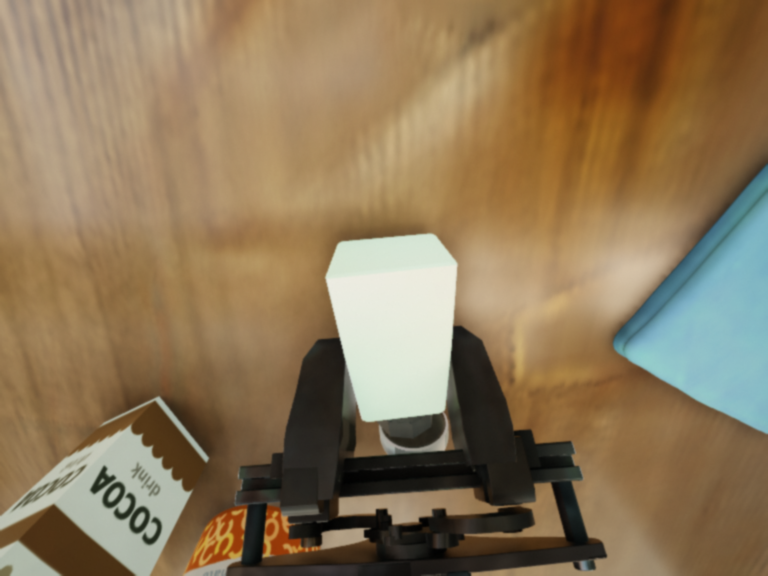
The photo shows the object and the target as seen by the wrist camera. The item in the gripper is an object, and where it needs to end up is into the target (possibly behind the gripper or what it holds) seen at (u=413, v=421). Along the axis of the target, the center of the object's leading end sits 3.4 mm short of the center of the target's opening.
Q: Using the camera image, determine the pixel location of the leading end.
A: [405, 416]
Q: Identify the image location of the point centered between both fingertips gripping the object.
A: [396, 339]
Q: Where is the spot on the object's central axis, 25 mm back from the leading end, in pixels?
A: [401, 363]
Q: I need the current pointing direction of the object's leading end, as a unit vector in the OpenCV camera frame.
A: [0.09, 0.91, 0.40]
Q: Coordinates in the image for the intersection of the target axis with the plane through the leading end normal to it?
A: [412, 414]
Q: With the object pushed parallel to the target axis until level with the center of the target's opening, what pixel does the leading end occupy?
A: [405, 422]
